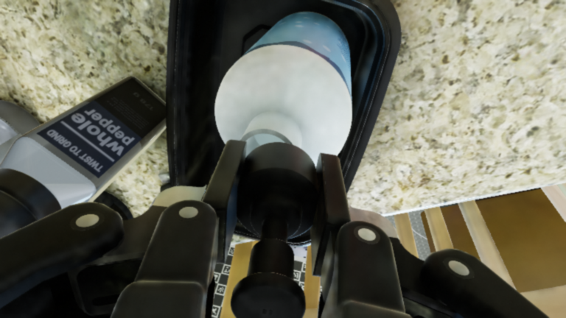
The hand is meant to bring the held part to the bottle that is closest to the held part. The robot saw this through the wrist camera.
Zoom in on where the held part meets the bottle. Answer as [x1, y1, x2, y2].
[170, 28, 460, 318]
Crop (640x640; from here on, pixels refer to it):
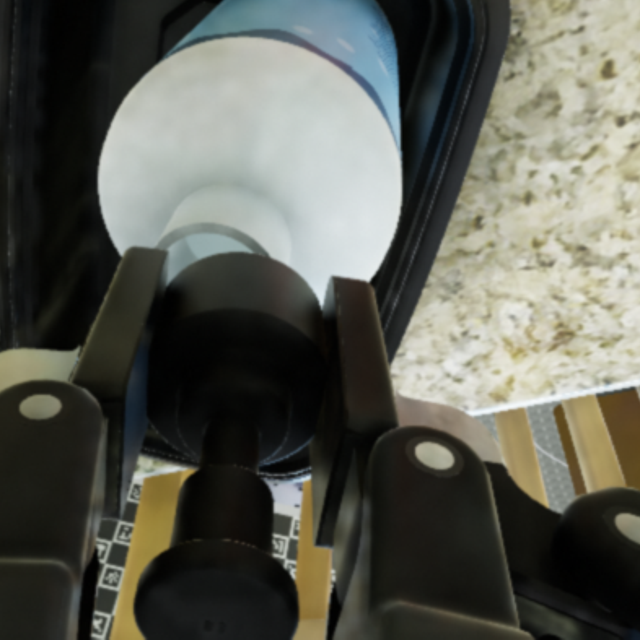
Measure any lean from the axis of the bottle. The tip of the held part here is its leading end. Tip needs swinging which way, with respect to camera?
Toward the camera.
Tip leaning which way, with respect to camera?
Away from the camera.
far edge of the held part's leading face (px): (217,390)
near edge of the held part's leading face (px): (265,253)
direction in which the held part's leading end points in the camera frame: [0.03, -0.46, 0.89]
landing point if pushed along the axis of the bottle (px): (249,296)
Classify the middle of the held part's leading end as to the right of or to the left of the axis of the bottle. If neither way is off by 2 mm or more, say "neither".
right
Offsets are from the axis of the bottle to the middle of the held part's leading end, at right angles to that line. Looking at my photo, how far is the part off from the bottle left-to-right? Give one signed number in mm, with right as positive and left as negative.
+7 mm
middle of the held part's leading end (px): (240,325)
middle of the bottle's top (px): (212,283)
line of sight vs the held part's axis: 31°
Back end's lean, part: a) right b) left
a
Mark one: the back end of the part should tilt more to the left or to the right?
left
